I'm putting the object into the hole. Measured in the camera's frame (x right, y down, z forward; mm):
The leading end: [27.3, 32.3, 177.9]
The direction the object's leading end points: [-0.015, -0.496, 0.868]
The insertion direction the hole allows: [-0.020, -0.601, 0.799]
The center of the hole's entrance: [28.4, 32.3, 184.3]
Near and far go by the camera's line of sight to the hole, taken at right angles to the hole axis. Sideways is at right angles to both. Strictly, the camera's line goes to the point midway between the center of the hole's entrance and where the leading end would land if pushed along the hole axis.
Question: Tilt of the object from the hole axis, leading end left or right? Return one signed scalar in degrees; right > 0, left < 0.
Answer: -1
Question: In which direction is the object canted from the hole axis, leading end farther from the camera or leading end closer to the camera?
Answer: farther
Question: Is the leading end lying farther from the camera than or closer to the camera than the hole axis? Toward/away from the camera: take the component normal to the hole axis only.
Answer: closer
